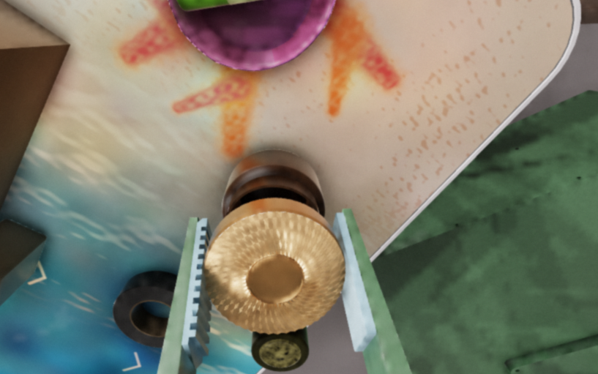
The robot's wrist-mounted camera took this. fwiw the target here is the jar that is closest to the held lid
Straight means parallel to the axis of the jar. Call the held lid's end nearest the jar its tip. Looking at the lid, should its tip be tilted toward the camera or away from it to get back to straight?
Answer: toward
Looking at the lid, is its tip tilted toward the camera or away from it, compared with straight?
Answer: away
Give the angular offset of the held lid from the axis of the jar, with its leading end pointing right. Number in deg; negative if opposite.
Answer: -3
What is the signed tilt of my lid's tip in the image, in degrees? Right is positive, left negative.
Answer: -3°
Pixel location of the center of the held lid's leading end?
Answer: [273, 258]
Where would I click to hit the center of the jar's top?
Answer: [272, 227]
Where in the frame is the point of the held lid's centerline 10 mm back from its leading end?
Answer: [274, 273]
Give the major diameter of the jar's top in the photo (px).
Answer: 96 px
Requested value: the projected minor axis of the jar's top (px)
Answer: 80 px
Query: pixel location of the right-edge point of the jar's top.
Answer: [321, 228]
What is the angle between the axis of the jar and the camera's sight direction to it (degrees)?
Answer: 35°
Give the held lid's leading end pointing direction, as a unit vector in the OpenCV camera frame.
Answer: [-0.02, -0.27, 0.96]
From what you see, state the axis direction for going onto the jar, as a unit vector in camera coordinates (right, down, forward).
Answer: [0.04, -0.39, 0.92]
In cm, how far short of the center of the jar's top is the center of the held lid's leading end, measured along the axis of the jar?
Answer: 2.2 cm
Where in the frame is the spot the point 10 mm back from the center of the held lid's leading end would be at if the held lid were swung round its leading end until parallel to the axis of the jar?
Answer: [273, 276]
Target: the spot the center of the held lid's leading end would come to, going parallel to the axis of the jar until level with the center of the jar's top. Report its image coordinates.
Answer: [273, 227]
